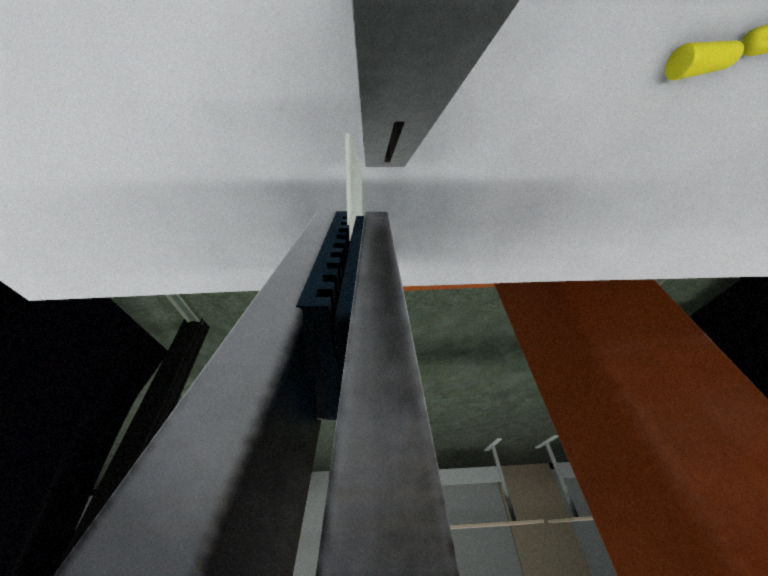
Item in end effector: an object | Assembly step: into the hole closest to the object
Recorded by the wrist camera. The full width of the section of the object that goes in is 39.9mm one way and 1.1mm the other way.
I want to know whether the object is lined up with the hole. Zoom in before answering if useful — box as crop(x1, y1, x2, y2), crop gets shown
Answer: crop(280, 80, 430, 230)
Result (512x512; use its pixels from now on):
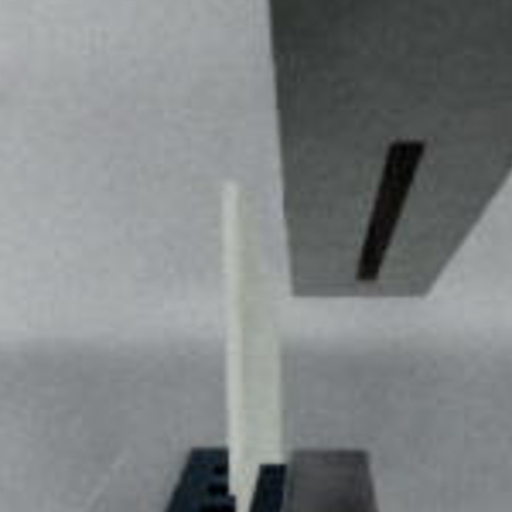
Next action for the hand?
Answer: Roll the object 2° clockwise, as seen from its tail end. Shift the object 10 mm right and 2 mm toward the camera. Then slide it straight in.
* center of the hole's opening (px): (380, 230)
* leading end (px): (257, 250)
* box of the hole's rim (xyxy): [354, 141, 426, 281]
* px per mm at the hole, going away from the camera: 3.3
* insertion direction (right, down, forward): [-0.01, -0.97, -0.24]
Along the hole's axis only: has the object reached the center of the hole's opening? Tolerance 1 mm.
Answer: yes
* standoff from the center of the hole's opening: 1 mm
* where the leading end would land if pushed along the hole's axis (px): (257, 237)
